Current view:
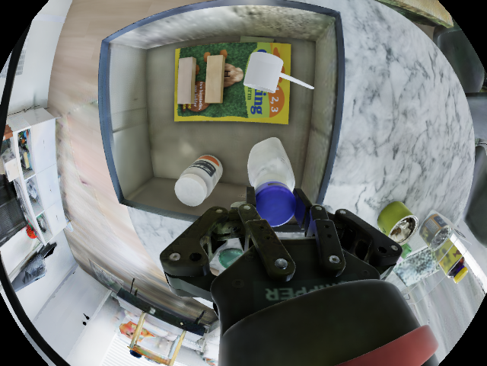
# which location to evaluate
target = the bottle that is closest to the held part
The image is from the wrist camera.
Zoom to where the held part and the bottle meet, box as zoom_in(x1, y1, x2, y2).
zoom_in(210, 150, 310, 250)
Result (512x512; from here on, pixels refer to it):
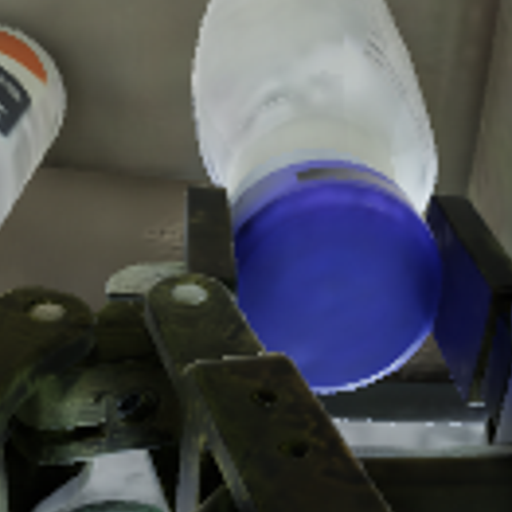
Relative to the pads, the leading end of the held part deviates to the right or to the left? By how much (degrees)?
0.7° right
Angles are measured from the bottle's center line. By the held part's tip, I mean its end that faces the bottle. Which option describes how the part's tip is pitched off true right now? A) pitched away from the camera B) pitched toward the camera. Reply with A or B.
A
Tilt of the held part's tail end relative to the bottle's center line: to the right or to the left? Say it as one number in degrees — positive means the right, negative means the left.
7.9
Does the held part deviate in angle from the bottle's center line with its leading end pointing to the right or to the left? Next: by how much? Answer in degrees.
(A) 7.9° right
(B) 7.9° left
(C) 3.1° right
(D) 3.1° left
B
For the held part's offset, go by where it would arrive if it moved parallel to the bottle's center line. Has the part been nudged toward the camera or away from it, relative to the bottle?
Toward it
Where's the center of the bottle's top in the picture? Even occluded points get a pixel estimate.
(314, 229)
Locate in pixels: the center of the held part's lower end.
(319, 258)
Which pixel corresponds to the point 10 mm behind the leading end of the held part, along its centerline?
(327, 281)
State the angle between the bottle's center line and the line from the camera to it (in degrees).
29.0
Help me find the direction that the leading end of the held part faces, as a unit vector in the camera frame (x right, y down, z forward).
[0.01, -0.32, 0.95]
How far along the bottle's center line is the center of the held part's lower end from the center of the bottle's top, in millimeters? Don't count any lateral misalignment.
16.3 mm
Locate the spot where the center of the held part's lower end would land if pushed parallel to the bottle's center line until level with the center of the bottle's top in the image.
(319, 216)
